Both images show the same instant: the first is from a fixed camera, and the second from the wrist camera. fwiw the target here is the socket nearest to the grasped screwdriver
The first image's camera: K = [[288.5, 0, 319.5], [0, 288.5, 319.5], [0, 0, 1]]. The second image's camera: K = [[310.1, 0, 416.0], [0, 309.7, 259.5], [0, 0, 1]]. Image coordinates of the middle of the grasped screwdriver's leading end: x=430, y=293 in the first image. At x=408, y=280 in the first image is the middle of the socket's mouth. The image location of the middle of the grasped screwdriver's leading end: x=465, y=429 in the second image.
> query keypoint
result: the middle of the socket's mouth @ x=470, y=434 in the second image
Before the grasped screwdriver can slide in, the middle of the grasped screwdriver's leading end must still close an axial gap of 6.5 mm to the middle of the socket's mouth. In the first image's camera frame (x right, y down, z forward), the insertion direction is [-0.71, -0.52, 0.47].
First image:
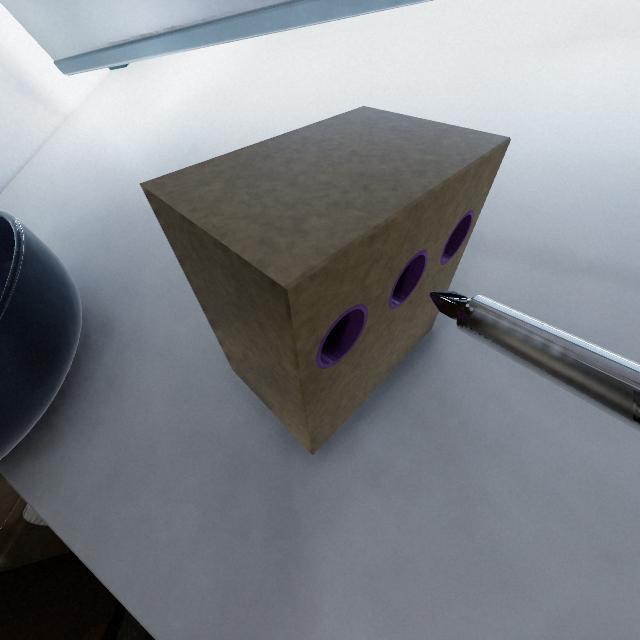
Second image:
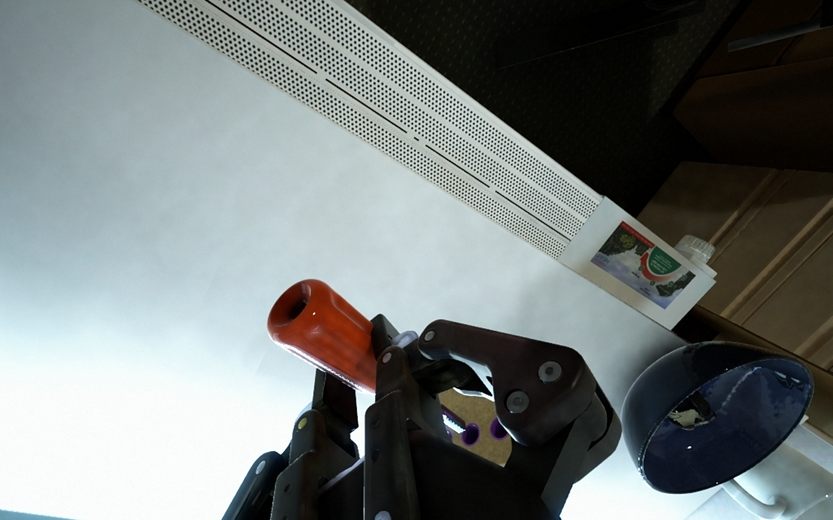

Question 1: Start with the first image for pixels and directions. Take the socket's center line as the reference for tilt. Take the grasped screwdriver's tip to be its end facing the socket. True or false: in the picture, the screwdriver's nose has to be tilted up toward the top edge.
True
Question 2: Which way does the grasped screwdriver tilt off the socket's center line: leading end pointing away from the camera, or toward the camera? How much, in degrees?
away, 17 deg
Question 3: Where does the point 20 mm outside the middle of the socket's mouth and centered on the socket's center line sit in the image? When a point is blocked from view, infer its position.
x=482, y=319
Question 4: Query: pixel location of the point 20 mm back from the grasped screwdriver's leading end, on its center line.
x=507, y=331
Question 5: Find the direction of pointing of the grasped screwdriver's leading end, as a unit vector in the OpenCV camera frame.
[-0.53, -0.46, 0.71]
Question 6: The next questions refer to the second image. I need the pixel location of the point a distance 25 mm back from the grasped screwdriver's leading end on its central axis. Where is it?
x=453, y=420
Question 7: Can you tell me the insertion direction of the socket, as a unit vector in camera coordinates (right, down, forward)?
[0.62, 0.68, 0.39]
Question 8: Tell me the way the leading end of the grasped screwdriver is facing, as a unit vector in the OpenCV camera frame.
[0.47, 0.61, 0.63]
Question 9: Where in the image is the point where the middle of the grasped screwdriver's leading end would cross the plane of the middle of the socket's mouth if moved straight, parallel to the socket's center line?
x=470, y=433
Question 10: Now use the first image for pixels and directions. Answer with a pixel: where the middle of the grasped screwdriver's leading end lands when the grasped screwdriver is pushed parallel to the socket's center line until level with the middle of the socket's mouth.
x=409, y=282
